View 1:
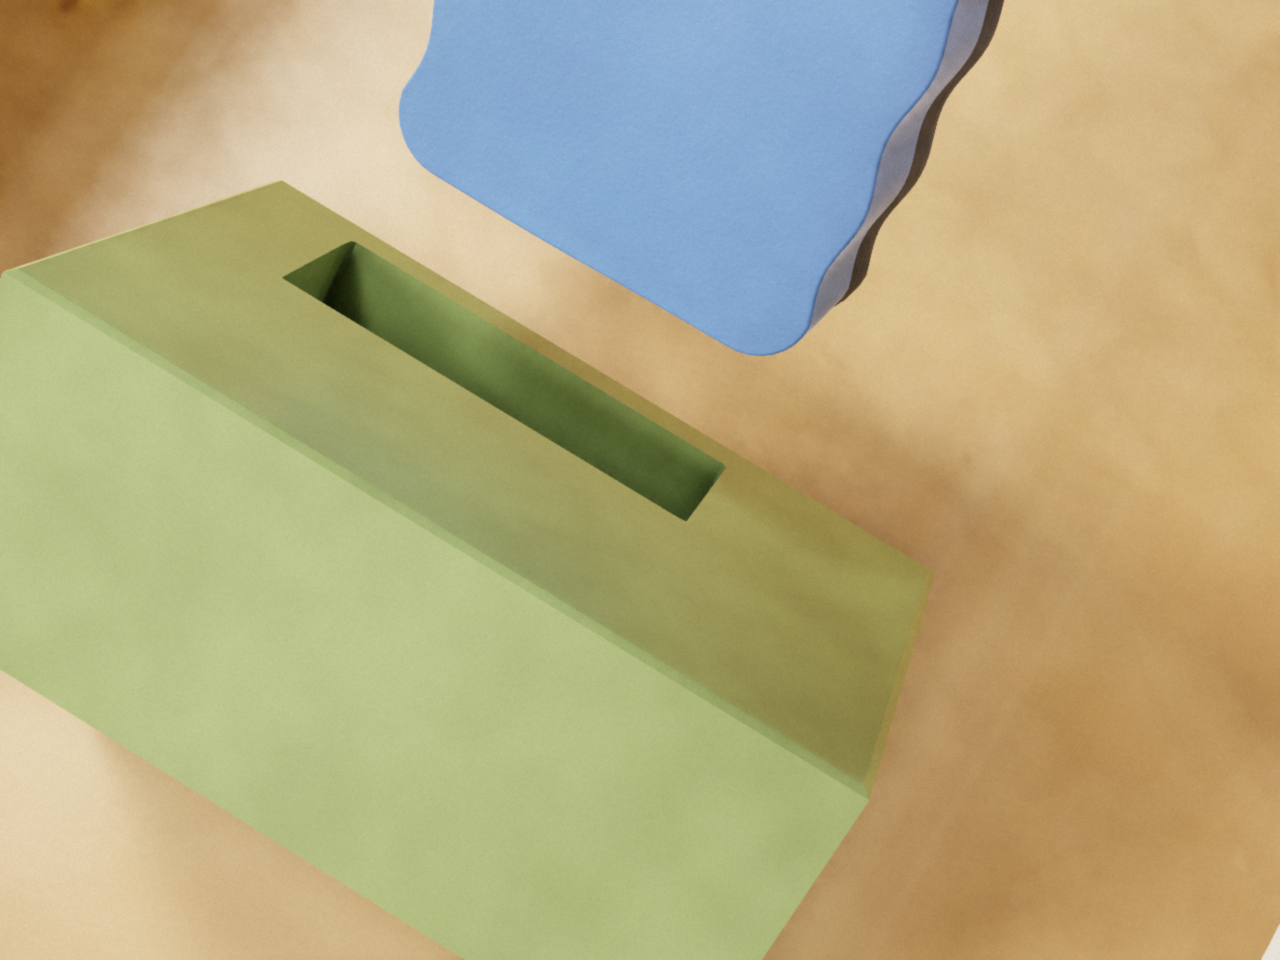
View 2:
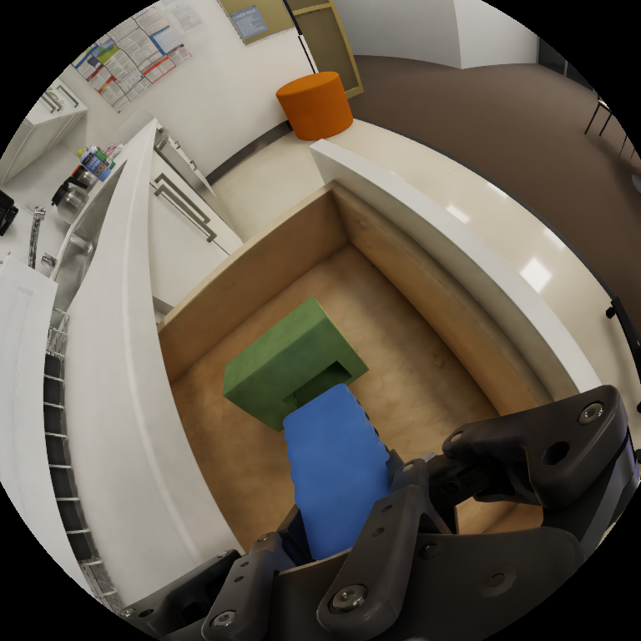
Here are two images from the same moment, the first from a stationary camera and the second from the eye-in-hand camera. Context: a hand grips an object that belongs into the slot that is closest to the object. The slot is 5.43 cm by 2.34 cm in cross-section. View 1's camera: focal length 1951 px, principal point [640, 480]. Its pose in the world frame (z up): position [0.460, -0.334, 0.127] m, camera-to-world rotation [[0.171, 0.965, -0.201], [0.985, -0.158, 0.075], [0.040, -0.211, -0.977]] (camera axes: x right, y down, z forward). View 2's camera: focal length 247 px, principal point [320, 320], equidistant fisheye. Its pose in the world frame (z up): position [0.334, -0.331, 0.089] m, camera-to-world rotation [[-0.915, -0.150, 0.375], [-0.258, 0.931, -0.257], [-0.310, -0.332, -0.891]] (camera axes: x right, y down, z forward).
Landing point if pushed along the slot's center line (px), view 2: [313, 389]
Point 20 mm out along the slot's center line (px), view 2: [324, 406]
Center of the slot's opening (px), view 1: [510, 373]
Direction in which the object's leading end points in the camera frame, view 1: [-0.38, 0.78, 0.50]
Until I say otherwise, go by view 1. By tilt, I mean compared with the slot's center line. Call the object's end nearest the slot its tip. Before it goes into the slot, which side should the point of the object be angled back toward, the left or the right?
It should be angled back toward the left.
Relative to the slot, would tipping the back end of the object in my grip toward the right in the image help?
Yes
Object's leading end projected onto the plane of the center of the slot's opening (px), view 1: [529, 390]
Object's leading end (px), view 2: [320, 408]
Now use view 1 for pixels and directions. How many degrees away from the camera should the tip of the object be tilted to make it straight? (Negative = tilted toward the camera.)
-9°
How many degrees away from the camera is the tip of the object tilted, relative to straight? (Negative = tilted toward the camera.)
9°
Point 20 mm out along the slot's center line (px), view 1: [587, 228]
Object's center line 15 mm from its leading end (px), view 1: [664, 120]
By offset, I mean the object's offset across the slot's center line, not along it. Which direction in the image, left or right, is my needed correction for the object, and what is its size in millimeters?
Left, 3 mm
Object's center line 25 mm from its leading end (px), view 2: [328, 431]
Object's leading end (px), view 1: [612, 236]
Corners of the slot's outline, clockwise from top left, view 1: [275, 274], [352, 240], [727, 465], [686, 522]
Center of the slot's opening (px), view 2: [317, 388]
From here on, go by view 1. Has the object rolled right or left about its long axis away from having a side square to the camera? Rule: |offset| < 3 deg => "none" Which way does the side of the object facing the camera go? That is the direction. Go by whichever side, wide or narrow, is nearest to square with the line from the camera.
Left
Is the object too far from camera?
No
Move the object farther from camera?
Yes
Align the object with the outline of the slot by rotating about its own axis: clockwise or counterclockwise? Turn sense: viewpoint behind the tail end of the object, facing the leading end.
Counterclockwise
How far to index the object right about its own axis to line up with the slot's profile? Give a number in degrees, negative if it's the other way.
6
